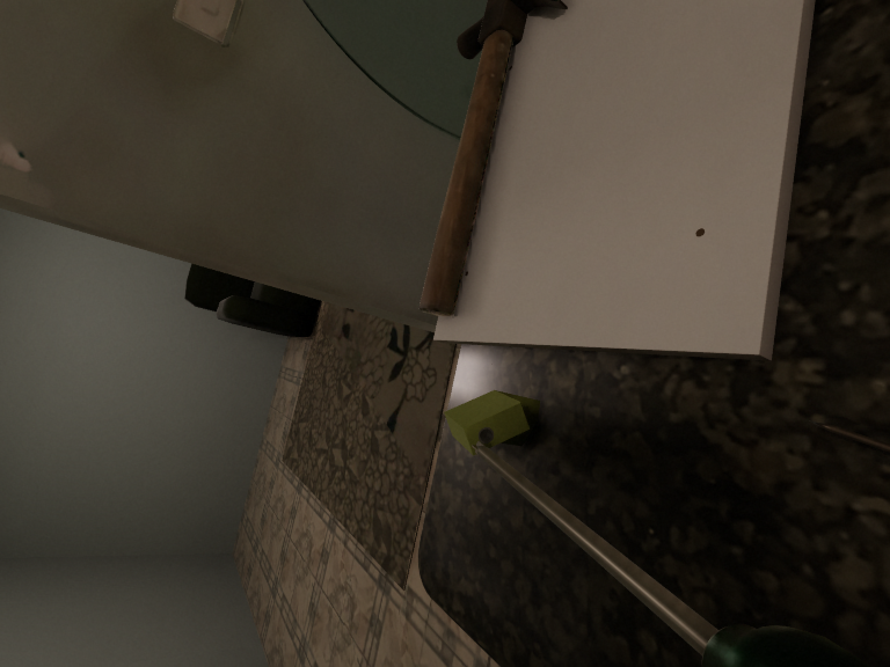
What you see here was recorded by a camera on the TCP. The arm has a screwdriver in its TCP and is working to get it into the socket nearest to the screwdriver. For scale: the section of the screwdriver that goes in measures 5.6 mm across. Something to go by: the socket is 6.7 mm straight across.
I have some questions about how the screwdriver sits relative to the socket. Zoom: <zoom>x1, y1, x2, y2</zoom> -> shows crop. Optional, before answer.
<zoom>400, 400, 520, 520</zoom>
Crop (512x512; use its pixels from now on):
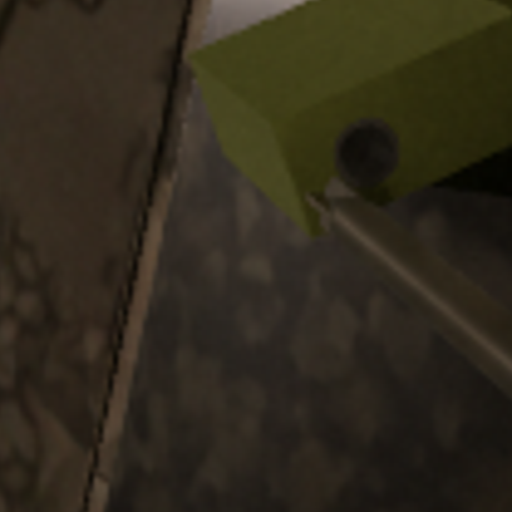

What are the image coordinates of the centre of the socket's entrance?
(366, 152)

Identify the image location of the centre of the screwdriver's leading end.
(325, 197)

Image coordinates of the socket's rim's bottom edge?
(366, 180)

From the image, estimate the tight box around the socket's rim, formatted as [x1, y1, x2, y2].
[340, 124, 393, 180]

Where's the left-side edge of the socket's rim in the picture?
(339, 154)

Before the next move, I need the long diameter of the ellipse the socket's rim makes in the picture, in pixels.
57 px

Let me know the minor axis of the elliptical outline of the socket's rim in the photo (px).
52 px

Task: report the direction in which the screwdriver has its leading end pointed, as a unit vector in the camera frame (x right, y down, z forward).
[-0.26, -0.03, 0.96]

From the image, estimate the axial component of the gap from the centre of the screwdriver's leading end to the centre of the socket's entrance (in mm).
7.5 mm

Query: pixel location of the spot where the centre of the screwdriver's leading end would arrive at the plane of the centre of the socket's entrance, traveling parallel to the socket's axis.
(304, 179)

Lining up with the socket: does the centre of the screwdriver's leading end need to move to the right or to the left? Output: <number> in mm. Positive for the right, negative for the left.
7.8

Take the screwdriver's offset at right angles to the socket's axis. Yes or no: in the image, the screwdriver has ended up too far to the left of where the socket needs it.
Yes

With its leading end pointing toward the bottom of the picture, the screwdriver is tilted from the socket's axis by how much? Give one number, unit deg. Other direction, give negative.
1

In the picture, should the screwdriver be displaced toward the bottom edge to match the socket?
No
